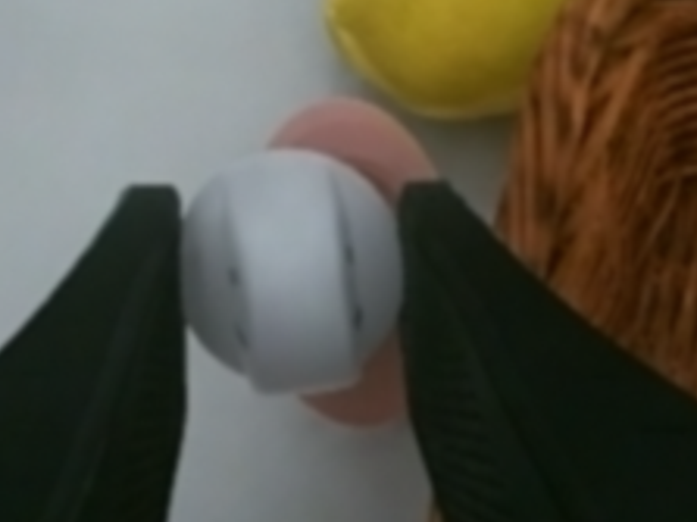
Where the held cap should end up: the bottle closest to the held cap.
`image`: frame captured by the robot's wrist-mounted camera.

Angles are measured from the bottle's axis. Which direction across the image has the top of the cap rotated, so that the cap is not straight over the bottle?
Right

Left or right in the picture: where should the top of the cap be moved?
Left

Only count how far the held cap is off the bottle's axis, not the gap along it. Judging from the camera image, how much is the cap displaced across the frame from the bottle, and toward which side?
8.6 mm toward the left

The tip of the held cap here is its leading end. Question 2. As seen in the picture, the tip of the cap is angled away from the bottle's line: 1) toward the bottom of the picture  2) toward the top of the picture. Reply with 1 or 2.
2

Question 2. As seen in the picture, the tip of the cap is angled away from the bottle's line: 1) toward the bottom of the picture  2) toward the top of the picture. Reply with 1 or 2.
2

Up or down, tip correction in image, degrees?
Down 22°

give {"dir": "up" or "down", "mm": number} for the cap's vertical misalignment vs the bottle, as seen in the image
{"dir": "down", "mm": 6.5}

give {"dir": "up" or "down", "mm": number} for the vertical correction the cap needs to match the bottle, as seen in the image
{"dir": "up", "mm": 6.5}

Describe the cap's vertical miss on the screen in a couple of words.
Too far down
